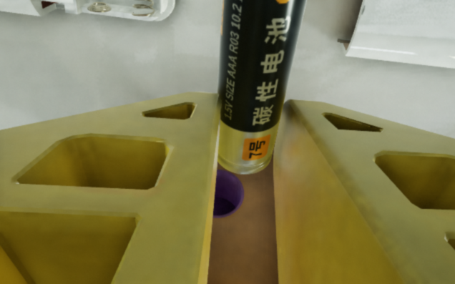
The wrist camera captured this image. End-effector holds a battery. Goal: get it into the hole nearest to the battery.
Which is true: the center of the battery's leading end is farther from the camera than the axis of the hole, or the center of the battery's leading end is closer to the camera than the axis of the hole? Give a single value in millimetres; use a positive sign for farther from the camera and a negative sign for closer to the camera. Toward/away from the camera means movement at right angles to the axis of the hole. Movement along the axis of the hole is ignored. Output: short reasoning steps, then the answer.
Leading end at (242,158), hole at (217,192)
Gap along the axis ≈ 25.8 mm
Pushed straight in, it lands at (235,216)
Its miss has a component of 22.6 px closer to the camera
Scale that way ≈ 3.77 px/mm
Offset = 22.6 / 3.77 = 6.0 mm
So: -6.0
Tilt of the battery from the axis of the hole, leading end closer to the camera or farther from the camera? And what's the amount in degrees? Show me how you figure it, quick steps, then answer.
Leading end at (242,158)
20 mm back along its center line: (255,63)
If it were straight, that would be at (251,77)
The difference has a component of 15.8 px farther from the camera
At about 5.1 px/mm, that's 15.8 / 5.1 = 3.1 mm
Its rear end leans asin(3.1 / 20) = 9° that way, so its leading end points closer to the camera
So: closer, 9°
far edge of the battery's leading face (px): (242,138)
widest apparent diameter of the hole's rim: 49 px
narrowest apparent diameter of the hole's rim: 44 px
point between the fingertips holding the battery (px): (245,120)
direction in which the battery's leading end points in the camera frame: [-0.07, 0.70, 0.72]
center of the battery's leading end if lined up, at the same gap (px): (218,129)
